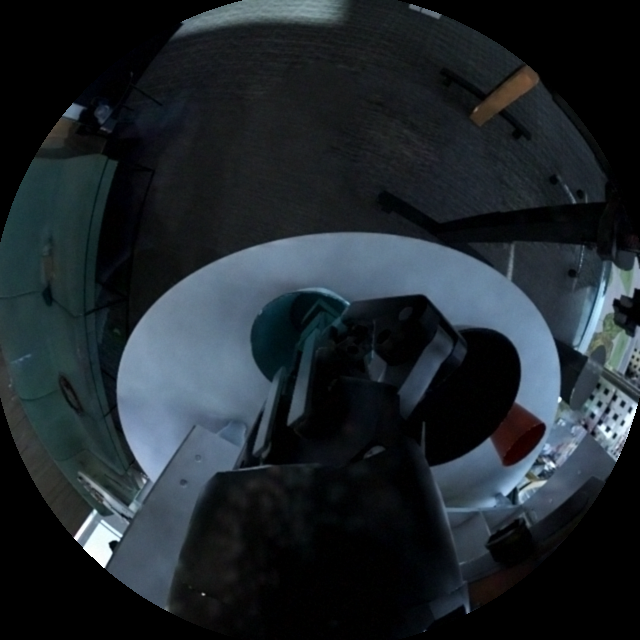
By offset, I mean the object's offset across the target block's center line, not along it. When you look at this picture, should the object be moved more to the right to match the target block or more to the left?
left
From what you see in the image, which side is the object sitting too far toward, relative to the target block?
The right
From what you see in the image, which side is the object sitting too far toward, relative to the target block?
The right
